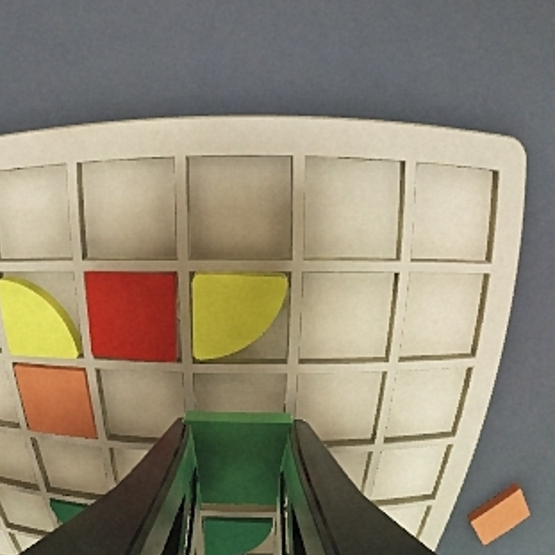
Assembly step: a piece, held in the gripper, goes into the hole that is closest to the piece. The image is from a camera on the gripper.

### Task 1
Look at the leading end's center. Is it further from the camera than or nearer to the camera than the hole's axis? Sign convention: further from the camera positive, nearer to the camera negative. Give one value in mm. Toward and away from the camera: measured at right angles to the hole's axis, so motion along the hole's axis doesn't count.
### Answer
-2.4

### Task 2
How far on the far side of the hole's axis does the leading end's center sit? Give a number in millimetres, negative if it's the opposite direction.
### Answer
-2.4

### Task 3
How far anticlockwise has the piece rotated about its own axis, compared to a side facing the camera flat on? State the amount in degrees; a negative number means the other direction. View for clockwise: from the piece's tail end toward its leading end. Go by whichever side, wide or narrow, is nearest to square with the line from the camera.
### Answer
0

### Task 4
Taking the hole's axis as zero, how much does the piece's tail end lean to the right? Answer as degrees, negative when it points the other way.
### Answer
1
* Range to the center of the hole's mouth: 12.6 cm
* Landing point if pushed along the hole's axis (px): [239, 406]
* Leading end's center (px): [237, 454]

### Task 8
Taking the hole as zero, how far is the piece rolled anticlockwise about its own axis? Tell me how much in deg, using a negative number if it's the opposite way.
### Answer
-1
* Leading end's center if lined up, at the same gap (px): [237, 462]
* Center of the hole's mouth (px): [239, 412]
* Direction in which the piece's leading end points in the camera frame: [0.04, -0.20, 0.98]
